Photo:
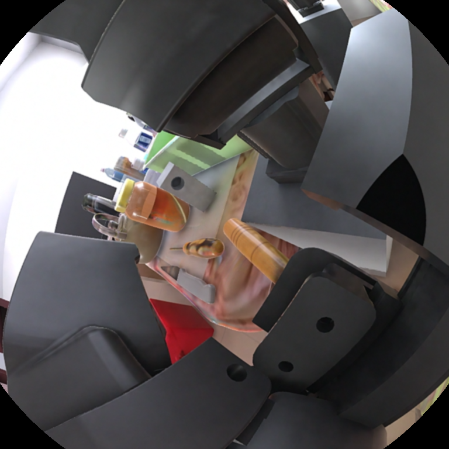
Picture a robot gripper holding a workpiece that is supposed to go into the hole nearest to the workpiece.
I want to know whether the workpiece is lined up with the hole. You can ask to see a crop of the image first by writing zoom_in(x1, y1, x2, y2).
zoom_in(140, 160, 300, 320)
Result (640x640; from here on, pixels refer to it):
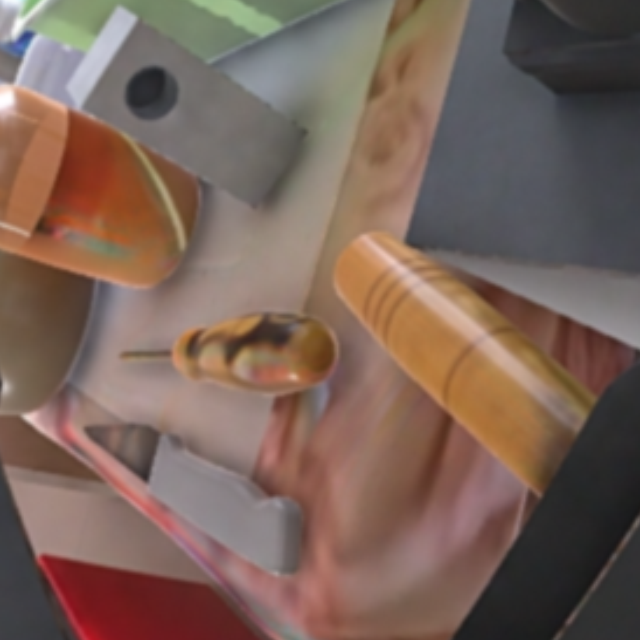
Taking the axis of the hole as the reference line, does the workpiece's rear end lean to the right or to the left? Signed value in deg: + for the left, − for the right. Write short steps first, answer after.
Leading end at (369, 268)
50 mm back along its center line: (484, 371)
If it were straight, that would be at (488, 373)
The difference has a component of 4.3 px to the left
At about 3.99 px/mm, that's 4.3 / 3.99 = 1.1 mm
Its rear end leans asin(1.1 / 50) = 1° that way, so its leading end points to the right
So: 1
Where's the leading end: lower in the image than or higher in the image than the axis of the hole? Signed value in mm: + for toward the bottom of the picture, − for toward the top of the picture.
6.5
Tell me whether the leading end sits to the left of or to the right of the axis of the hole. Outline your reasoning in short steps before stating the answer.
Leading end at (369, 268), hole at (152, 93)
Gap along the axis ≈ 161.4 mm
Pushed straight in, it lands at (181, 103)
Its miss has a component of 28.2 px to the right
Scale that way ≈ 2.24 px/mm
Offset = 28.2 / 2.24 = 12.6 mm
So: Right
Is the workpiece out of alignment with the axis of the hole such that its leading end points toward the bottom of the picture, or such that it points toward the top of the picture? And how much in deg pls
1° down
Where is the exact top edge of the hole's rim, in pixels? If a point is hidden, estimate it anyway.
(149, 66)
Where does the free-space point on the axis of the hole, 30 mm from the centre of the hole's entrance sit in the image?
(171, 112)
